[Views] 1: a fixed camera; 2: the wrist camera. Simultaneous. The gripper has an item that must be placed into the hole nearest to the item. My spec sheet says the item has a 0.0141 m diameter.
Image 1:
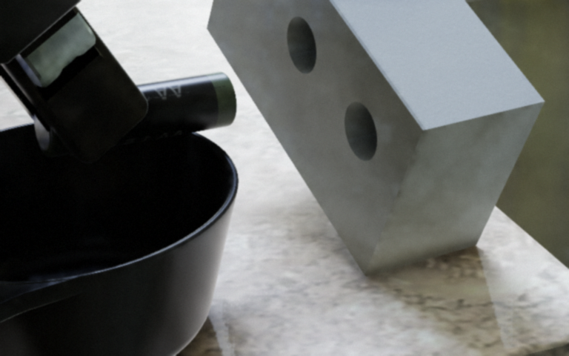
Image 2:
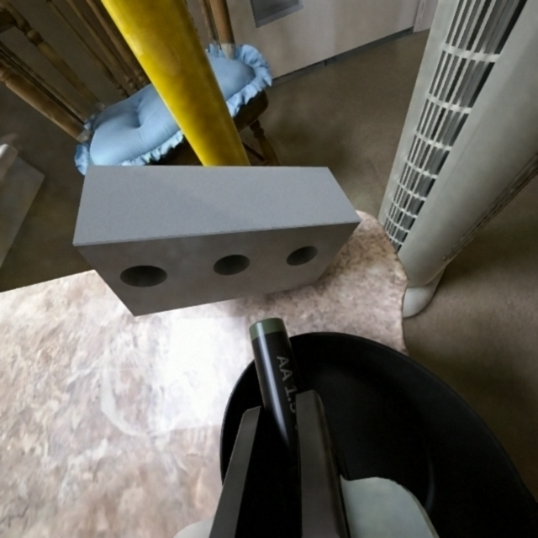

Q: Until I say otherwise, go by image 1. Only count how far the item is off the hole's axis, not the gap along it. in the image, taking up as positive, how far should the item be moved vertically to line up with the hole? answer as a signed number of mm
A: +10 mm
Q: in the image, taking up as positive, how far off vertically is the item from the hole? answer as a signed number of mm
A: -10 mm
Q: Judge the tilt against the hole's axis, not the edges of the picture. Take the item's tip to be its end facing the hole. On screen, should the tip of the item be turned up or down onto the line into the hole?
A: up
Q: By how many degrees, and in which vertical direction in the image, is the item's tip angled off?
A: 2.3° down
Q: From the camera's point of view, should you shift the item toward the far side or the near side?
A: The far side
